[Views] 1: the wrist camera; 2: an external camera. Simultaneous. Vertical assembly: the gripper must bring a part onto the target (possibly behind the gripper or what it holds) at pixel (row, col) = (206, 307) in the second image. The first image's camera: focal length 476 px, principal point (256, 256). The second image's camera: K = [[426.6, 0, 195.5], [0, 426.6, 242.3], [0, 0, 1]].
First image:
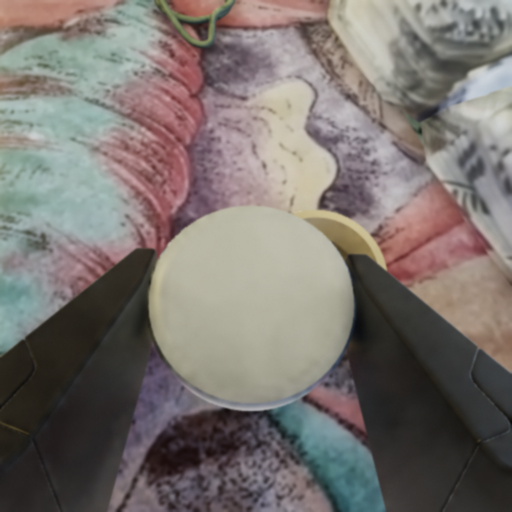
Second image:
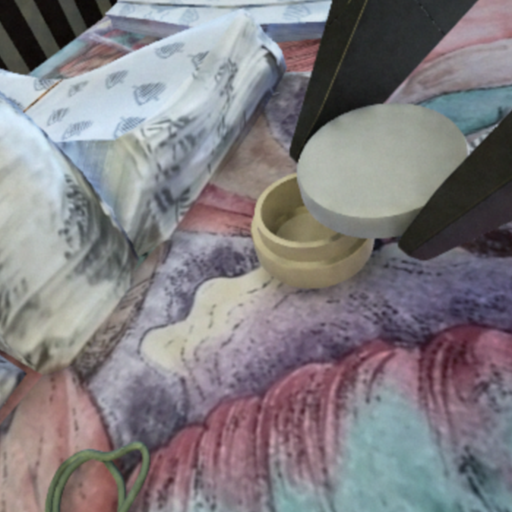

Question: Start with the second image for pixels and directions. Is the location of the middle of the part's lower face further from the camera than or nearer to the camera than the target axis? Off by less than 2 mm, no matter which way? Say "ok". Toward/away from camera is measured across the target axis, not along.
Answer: Nearer

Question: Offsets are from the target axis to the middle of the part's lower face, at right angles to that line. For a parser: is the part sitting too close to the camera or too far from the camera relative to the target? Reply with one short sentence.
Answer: It is too close to the camera.

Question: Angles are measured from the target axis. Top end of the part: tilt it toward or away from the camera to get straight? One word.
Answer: away

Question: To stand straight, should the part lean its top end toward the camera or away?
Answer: away

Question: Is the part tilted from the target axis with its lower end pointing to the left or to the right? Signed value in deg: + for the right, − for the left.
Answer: 4
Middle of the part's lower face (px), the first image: (250, 308)
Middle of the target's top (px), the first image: (319, 274)
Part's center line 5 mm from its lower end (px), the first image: (251, 301)
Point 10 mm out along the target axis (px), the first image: (328, 264)
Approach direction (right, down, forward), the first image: [-0.07, 0.27, 0.96]
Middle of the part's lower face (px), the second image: (377, 177)
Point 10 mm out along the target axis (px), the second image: (304, 182)
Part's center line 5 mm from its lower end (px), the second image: (376, 164)
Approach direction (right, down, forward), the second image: [0.29, 0.64, 0.72]
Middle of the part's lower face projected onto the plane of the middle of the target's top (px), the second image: (376, 219)
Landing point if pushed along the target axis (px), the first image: (246, 319)

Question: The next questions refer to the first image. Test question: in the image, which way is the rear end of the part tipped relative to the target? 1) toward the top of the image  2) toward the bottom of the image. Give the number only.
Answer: 1
